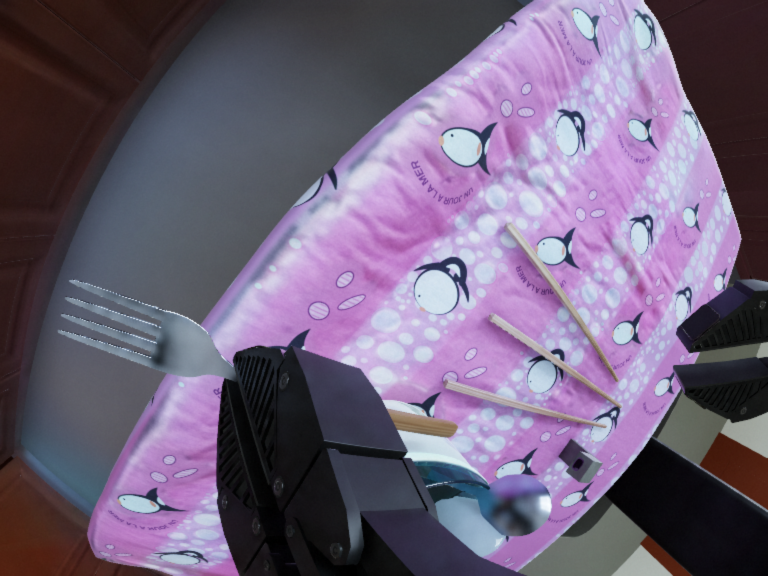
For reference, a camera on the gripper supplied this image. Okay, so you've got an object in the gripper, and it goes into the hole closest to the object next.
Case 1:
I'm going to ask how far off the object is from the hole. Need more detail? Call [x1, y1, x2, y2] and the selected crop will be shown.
[360, 280, 650, 570]
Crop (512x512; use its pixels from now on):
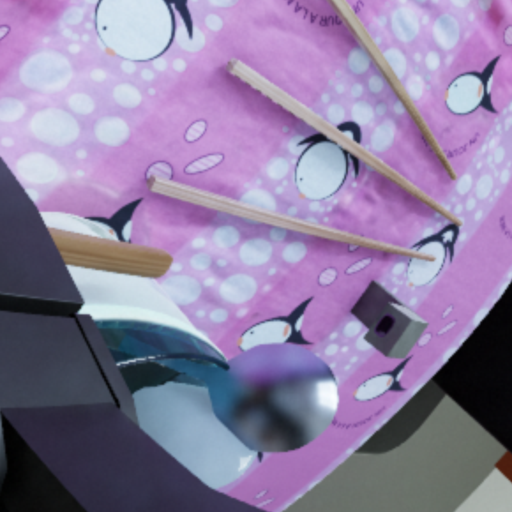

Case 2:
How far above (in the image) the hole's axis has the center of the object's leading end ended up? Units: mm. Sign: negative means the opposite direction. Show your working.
Leading end at (165, 265), hole at (384, 325)
Gap along the axis ≈ 198.0 mm
Pushed straight in, it lands at (388, 325)
Its miss has a component of 0.8 px up in the image
Scale that way ≈ 1.73 px/mm
Offset = 0.8 / 1.73 = 0.5 mm
So: 0.5

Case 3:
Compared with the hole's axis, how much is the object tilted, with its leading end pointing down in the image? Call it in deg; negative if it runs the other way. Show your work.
Leading end at (165, 265)
30 mm back along its center line: (105, 254)
If it were straight, that would be at (101, 244)
The difference has a component of 8.4 px down in the image
At about 3.17 px/mm, that's 8.4 / 3.17 = 2.6 mm
Its back end leans asin(2.6 / 30) = 5° that way, so its leading end points up in the image
So: -5
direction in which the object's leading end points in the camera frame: [0.75, 0.39, 0.54]
